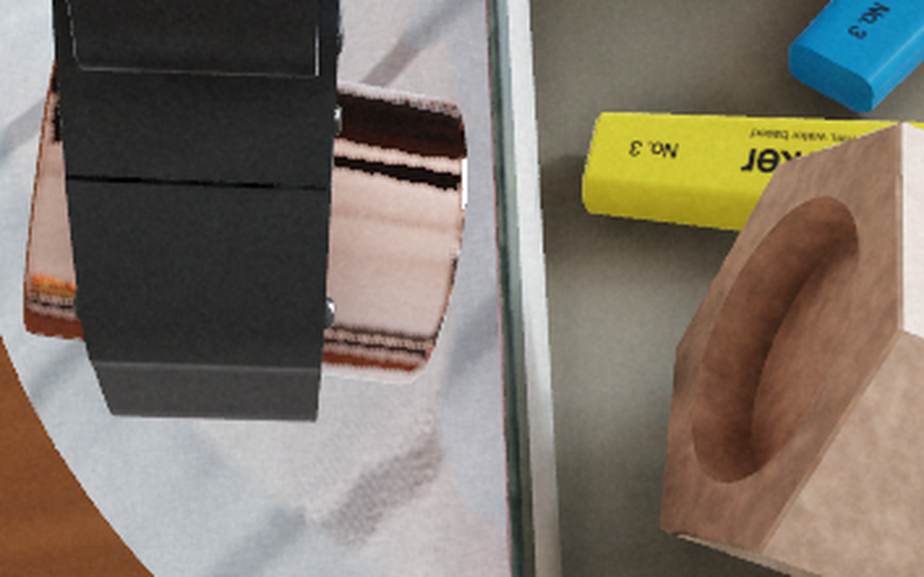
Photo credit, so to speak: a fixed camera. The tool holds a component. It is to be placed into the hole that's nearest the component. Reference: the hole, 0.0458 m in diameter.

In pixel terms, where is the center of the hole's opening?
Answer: (768, 339)
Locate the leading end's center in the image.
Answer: (430, 244)
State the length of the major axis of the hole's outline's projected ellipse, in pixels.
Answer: 307 px
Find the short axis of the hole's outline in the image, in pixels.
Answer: 124 px
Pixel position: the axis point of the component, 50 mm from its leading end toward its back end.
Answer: (92, 191)
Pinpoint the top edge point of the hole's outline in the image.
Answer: (828, 196)
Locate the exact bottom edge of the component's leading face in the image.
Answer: (406, 383)
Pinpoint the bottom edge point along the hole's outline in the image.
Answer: (711, 479)
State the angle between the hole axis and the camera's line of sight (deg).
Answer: 67 degrees
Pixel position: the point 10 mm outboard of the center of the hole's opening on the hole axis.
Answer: (710, 317)
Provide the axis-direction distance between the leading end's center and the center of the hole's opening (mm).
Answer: 52.7 mm
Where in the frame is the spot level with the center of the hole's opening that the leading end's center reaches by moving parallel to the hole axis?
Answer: (740, 362)
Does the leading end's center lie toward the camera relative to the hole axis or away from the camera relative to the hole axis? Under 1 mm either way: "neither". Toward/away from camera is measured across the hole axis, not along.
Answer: away
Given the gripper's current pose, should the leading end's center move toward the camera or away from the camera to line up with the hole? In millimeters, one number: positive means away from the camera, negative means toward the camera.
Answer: -6.6
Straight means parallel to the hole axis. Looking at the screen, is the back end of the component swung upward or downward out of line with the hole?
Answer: downward
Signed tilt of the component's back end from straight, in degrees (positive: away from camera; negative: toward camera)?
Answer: -3°
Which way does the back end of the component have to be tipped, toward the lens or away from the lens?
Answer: Away from the lens
